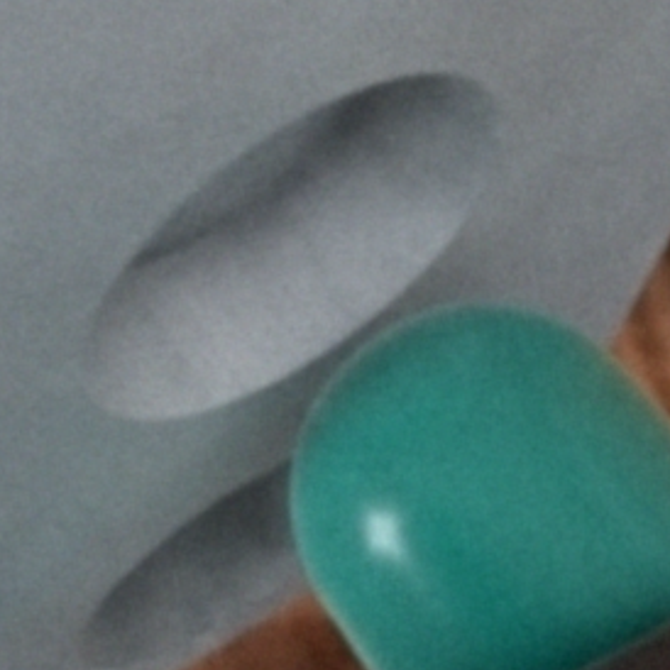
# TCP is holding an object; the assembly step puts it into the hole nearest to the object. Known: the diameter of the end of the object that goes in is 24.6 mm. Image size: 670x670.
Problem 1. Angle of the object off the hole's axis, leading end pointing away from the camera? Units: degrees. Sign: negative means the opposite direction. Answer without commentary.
-15
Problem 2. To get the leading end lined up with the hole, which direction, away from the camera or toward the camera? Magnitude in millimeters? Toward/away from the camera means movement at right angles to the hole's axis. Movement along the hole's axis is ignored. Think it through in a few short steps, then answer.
Leading end at (367, 344), hole at (304, 257)
Gap along the axis ≈ 3.0 mm
Pushed straight in, it lands at (341, 310)
Its miss has a component of 64.3 px away from the camera
Scale that way ≈ 6.32 px/mm
Offset = 64.3 / 6.32 = 10.2 mm
Answer: Toward, 10.2 mm
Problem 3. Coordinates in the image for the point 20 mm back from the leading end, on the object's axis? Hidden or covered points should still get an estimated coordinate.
(557, 588)
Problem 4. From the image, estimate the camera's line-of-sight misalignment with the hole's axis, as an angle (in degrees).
66°
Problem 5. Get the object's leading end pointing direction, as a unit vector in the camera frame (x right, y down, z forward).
[-0.62, -0.79, 0.01]
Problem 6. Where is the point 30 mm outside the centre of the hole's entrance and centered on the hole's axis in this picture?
(621, 661)
